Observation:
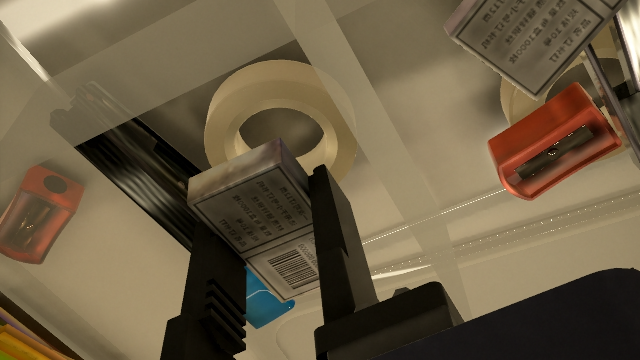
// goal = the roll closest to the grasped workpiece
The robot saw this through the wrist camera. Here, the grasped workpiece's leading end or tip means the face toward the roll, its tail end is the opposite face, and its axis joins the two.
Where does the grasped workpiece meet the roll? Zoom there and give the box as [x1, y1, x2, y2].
[60, 0, 420, 360]
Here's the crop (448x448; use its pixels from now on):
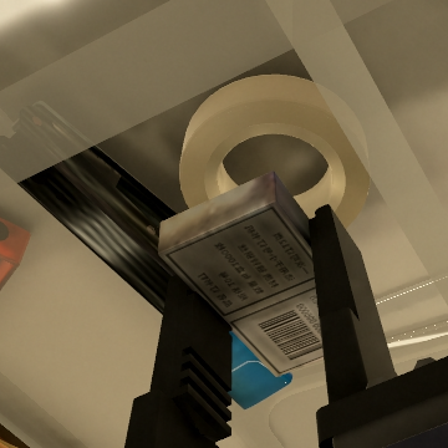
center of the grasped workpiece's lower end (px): [274, 266]
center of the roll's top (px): [275, 183]
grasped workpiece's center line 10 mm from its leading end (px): [275, 298]
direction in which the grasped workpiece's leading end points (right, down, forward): [-0.09, -0.68, 0.73]
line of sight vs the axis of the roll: 36°
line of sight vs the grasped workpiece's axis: 46°
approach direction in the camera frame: [-0.03, -0.63, 0.77]
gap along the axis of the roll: 19.0 mm
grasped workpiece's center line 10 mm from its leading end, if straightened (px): [273, 296]
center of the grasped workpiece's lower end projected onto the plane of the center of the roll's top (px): [275, 216]

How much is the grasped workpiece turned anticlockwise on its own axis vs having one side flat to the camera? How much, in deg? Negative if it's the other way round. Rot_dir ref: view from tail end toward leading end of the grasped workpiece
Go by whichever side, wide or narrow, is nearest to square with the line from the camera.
27

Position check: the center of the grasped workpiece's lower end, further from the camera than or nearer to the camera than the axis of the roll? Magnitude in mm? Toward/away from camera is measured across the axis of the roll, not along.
further, 10.2 mm

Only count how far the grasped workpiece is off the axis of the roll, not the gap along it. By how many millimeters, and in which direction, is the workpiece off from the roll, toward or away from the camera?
10.2 mm away from the camera

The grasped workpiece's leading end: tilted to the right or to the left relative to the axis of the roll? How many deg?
left, 4°

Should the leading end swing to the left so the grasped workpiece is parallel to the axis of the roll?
no

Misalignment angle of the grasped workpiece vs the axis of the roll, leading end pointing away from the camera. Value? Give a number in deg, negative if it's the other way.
-3

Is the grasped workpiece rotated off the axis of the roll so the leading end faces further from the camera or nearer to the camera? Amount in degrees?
nearer, 3°
